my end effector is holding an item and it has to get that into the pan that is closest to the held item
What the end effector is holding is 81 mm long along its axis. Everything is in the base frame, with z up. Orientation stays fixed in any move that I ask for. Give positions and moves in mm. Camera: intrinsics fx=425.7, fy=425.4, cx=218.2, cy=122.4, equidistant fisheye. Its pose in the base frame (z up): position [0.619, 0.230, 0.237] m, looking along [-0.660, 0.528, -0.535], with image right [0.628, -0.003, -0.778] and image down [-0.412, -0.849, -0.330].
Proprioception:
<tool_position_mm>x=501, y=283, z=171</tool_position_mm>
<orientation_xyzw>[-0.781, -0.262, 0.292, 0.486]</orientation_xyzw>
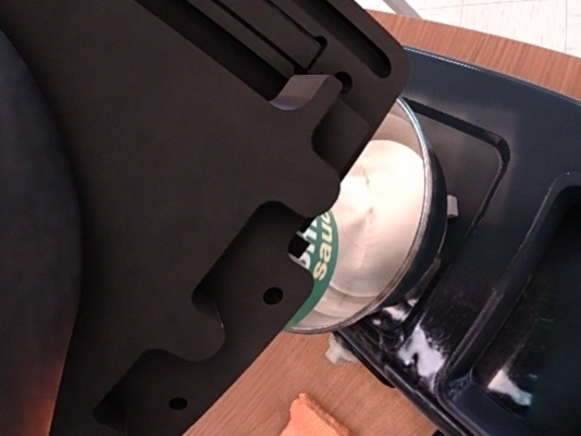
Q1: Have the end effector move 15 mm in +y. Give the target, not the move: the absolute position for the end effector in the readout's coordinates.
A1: x=501, y=298, z=171
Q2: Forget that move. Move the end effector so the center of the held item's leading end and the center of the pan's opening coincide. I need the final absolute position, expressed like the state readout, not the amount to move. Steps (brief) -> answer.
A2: Now at x=501, y=283, z=171
Move by x=10, y=28, z=-14
x: 501 + 10 = 511
y: 283 + 28 = 311
z: 171 - 14 = 157
Answer: x=511, y=311, z=157
